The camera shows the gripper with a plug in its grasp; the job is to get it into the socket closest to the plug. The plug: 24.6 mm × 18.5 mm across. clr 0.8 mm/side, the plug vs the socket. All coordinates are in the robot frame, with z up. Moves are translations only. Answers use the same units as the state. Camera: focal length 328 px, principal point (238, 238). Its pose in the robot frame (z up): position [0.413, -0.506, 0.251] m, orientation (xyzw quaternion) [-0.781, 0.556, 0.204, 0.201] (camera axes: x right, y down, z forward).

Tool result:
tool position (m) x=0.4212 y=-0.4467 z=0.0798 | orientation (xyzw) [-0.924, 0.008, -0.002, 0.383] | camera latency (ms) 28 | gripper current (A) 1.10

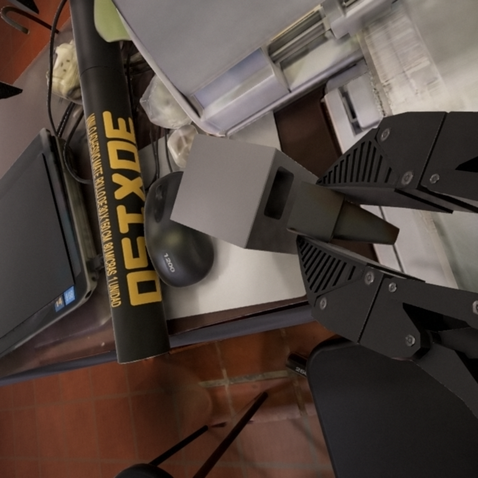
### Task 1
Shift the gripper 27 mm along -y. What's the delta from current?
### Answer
x=0.0000 y=-0.0270 z=0.0000
